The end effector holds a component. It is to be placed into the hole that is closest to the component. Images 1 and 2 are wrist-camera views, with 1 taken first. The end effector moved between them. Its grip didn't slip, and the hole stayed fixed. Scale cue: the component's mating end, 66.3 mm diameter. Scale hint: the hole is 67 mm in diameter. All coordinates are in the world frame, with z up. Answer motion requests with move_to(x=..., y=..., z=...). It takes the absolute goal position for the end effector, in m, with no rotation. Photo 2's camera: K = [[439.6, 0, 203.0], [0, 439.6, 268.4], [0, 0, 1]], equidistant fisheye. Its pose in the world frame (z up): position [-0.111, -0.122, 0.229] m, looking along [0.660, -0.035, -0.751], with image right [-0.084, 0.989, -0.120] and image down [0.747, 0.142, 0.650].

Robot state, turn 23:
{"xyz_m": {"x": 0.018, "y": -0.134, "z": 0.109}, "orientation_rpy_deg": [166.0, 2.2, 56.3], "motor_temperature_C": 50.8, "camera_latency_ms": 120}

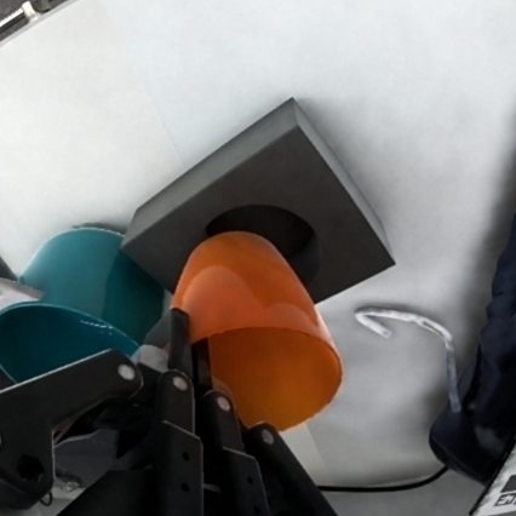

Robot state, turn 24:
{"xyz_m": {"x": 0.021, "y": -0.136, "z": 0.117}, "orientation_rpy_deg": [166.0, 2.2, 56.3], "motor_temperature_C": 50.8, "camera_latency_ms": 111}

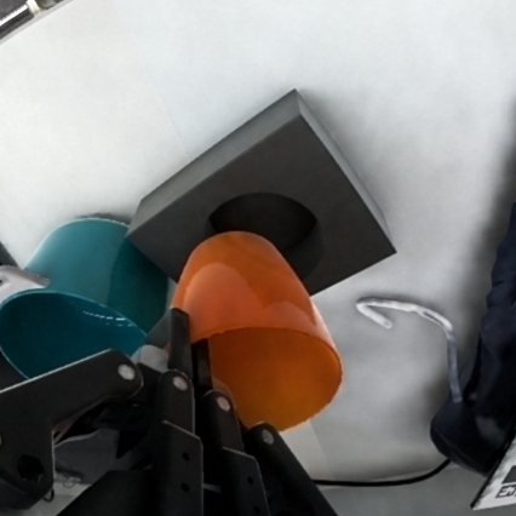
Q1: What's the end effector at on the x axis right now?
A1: 0.021 m

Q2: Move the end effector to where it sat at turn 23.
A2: move_to(x=0.018, y=-0.134, z=0.109)
